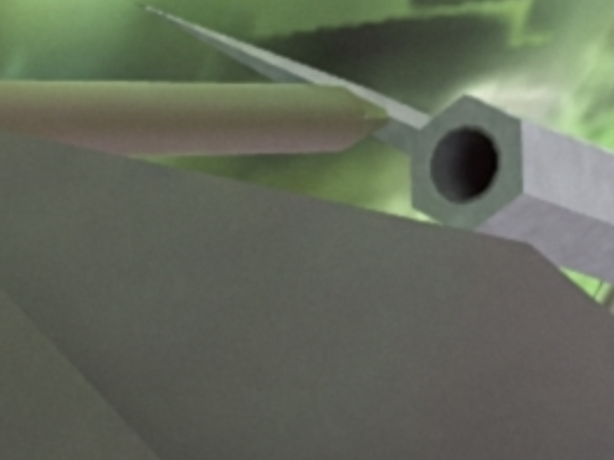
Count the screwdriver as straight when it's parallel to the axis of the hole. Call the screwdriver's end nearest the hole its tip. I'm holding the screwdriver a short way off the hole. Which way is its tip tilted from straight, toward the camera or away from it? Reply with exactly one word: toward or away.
away
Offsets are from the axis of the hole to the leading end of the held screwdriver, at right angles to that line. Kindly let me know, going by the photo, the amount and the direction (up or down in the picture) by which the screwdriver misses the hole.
Up, 1 mm
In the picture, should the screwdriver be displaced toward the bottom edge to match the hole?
Yes
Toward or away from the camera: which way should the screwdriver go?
Toward the camera
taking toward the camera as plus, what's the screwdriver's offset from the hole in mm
-3 mm
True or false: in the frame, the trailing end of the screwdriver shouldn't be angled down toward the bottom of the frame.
True
